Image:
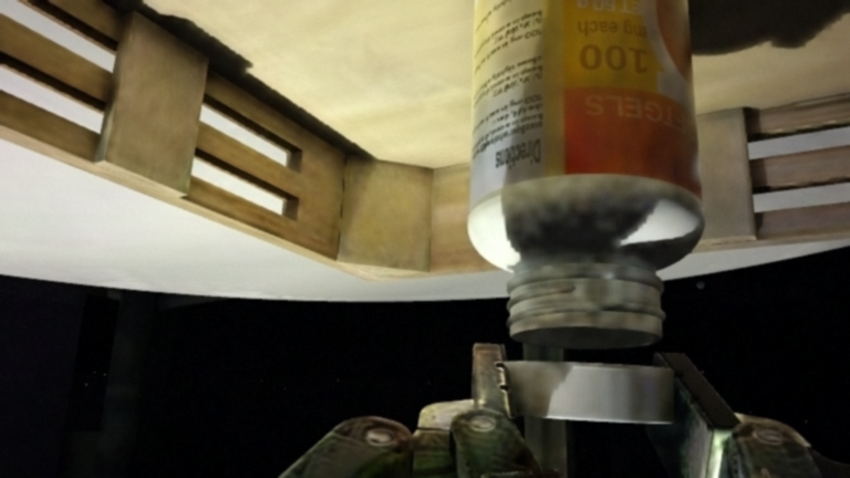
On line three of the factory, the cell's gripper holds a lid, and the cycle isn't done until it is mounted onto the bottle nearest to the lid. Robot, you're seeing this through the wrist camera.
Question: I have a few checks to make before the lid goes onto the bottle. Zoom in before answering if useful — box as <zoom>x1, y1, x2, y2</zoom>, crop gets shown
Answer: <zoom>370, 168, 680, 478</zoom>
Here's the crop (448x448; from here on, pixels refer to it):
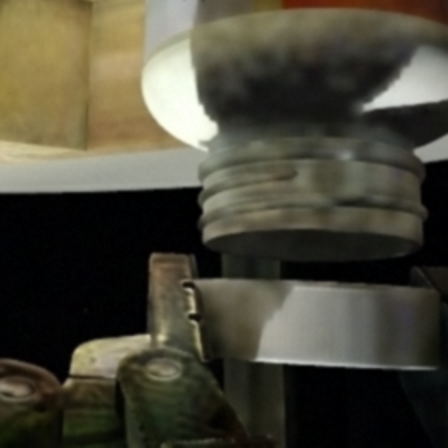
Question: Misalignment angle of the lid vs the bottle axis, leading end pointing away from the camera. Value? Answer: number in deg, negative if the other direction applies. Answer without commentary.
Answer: -4
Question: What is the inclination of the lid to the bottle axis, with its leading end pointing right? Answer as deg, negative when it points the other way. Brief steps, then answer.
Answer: Leading end at (308, 286)
10 mm back along its center line: (308, 350)
If it were straight, that would be at (309, 350)
The difference has a component of 1.3 px left
At about 6.5 px/mm, that's 1.3 / 6.5 = 0.2 mm
Its back end leans asin(0.2 / 10) = 1° that way, so its leading end points right
=> +1
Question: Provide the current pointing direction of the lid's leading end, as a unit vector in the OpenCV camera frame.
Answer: [0.05, -0.98, 0.21]
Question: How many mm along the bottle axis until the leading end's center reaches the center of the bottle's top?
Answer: 6.4 mm
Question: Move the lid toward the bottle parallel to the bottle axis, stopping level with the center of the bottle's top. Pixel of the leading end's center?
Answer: (307, 246)
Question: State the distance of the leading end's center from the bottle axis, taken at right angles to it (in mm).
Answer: 0.5 mm
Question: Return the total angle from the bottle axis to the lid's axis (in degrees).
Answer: 4°
